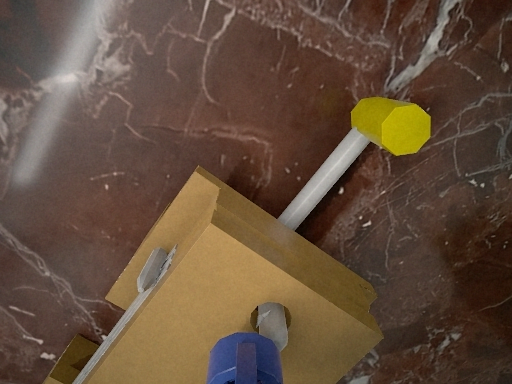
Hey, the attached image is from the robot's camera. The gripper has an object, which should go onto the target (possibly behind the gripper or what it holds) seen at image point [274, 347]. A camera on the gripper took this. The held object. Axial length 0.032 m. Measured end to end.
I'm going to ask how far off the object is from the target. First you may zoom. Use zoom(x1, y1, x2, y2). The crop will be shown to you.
zoom(190, 244, 330, 384)
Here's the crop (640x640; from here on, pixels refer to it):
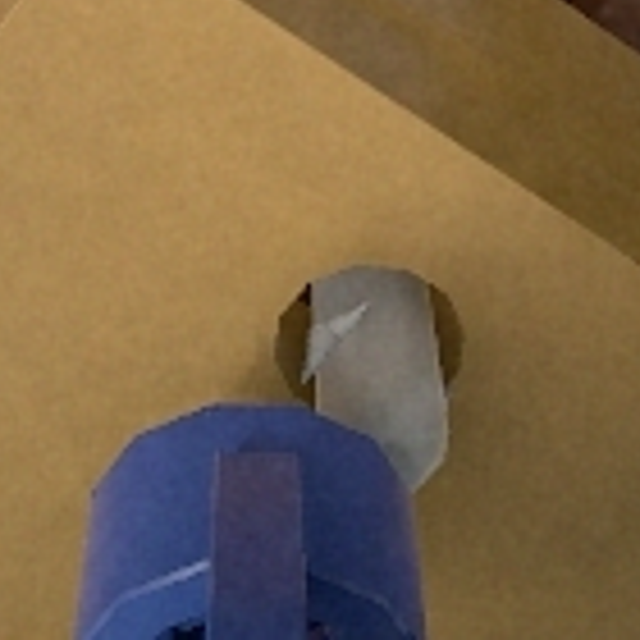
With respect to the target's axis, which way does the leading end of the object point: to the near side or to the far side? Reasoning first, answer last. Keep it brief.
If it were straight, the object would be seen about 44° from end-on
It's seen about 49° from end-on
Its tail end leans 49 - 44 = 5° to the far side, so its leading end points to the near side
So: Near side
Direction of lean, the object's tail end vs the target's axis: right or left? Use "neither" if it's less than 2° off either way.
neither
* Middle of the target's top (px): (385, 472)
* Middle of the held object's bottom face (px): (251, 517)
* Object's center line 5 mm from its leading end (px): (250, 583)
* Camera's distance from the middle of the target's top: 12.0 cm
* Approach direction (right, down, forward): [-0.01, -0.32, 0.95]
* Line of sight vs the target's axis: 43°
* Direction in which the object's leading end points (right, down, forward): [-0.02, -0.41, 0.91]
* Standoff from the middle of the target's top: 3.6 mm
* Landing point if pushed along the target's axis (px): (252, 476)
